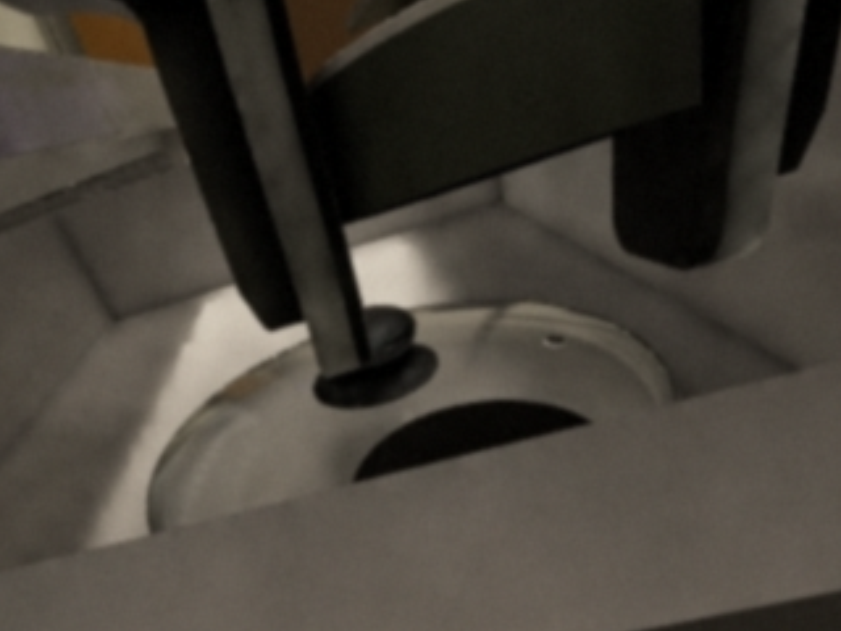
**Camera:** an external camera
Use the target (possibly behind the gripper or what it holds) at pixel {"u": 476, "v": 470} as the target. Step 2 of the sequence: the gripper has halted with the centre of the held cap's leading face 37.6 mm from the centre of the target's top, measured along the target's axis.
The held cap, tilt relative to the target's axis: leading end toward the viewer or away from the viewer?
toward

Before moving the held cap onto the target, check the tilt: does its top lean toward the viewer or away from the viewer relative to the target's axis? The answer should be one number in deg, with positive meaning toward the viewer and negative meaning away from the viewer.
-12

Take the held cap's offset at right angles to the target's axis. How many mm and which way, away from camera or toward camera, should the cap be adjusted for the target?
8 mm toward the camera.

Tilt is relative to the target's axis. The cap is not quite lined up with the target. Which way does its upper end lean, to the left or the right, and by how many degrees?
To the left, 3°

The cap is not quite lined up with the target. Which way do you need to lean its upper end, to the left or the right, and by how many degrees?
To the right, 3°

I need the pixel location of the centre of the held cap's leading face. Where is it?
x=493, y=175

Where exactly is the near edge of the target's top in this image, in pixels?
x=483, y=572

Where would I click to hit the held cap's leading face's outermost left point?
x=334, y=228

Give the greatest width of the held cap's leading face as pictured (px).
389 px

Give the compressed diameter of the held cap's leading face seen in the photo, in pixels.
8 px

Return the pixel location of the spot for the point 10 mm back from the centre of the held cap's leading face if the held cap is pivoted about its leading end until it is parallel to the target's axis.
x=484, y=70

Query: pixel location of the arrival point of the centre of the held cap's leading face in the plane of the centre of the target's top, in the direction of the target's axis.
x=515, y=435
